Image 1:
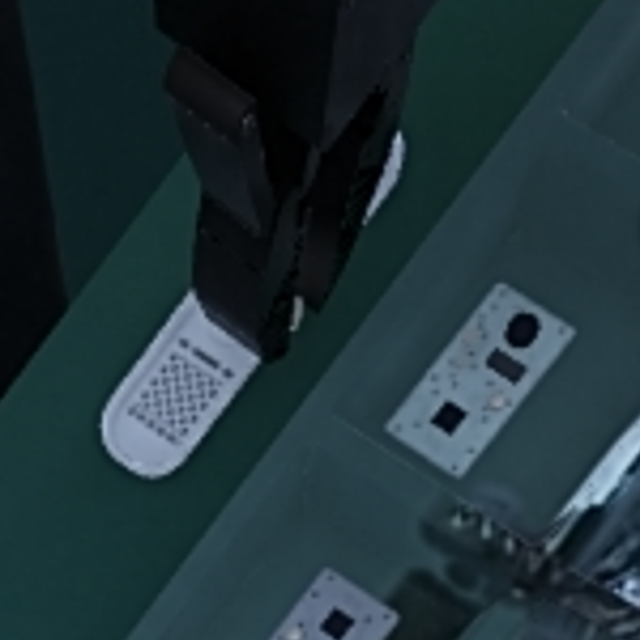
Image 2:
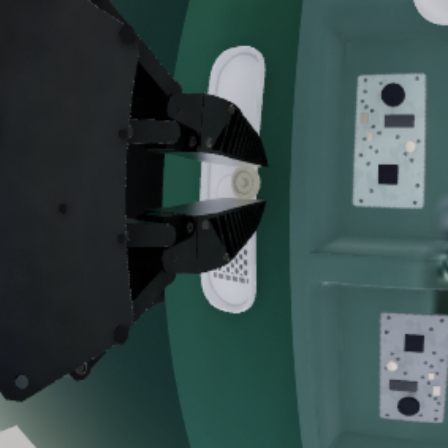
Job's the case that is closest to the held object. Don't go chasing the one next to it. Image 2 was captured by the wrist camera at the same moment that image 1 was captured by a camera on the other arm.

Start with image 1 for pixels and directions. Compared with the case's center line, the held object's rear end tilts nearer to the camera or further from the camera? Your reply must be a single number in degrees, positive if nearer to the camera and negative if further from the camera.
1
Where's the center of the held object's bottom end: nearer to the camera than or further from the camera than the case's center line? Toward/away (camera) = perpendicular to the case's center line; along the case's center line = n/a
Nearer
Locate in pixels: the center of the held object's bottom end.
(276, 313)
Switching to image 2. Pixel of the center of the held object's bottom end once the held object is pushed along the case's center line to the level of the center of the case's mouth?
(246, 182)
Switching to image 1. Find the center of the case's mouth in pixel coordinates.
(249, 290)
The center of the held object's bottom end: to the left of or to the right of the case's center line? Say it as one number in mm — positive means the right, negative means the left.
10.9
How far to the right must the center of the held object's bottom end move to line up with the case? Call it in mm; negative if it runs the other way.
-10.9
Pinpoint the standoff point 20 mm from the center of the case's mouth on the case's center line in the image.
(252, 240)
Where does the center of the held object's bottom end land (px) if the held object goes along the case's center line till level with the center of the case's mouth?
(276, 315)
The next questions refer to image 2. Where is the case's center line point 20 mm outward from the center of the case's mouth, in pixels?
(202, 176)
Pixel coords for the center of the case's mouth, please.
(225, 178)
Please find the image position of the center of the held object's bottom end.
(245, 182)
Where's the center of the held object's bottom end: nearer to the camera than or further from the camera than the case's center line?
Nearer
